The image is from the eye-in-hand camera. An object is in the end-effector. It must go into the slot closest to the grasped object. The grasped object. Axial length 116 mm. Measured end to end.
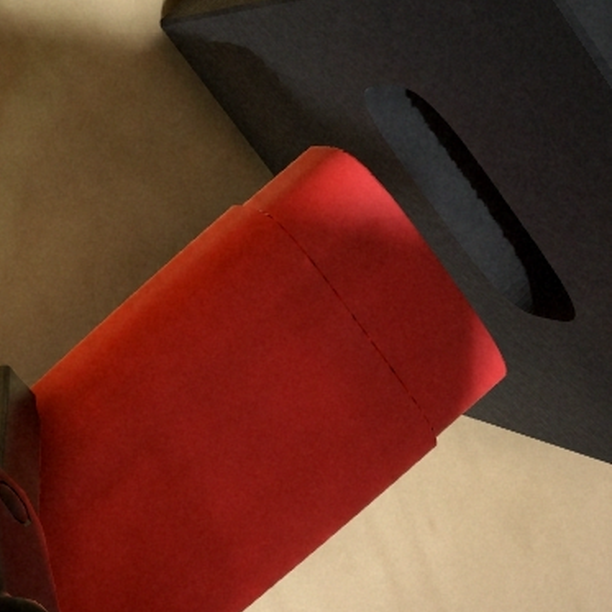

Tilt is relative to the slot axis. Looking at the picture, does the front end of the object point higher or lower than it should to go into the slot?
lower

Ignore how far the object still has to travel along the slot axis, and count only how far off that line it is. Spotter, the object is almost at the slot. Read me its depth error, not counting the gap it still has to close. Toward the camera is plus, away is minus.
+6 mm
